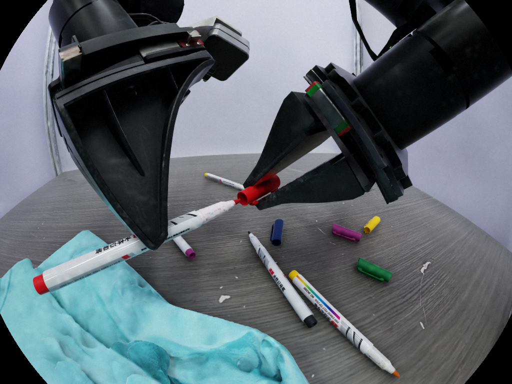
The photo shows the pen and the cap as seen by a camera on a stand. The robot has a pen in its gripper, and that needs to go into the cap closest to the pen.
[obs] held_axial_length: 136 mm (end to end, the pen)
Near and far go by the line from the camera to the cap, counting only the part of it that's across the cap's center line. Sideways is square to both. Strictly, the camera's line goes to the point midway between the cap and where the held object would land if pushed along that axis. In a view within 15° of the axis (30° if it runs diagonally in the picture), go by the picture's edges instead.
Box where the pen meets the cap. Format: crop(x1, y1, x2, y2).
crop(200, 170, 300, 270)
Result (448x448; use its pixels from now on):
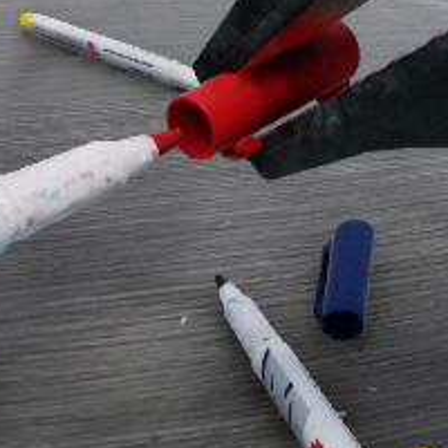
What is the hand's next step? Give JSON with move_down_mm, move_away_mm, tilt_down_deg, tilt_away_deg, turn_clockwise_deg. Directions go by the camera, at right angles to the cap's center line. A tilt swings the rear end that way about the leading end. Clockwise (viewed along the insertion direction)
{"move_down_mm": -0.1, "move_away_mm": -0.3, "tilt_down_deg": 4, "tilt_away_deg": 0, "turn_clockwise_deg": 0}
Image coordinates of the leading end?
(181, 134)
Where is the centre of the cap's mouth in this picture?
(189, 129)
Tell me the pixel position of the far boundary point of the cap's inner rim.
(173, 137)
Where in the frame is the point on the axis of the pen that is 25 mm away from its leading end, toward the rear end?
(53, 189)
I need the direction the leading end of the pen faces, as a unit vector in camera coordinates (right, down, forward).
[0.66, -0.28, 0.70]
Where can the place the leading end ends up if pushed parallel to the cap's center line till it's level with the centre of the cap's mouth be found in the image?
(189, 130)
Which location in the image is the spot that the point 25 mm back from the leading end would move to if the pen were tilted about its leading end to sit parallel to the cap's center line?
(58, 200)
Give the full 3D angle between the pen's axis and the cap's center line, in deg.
4°
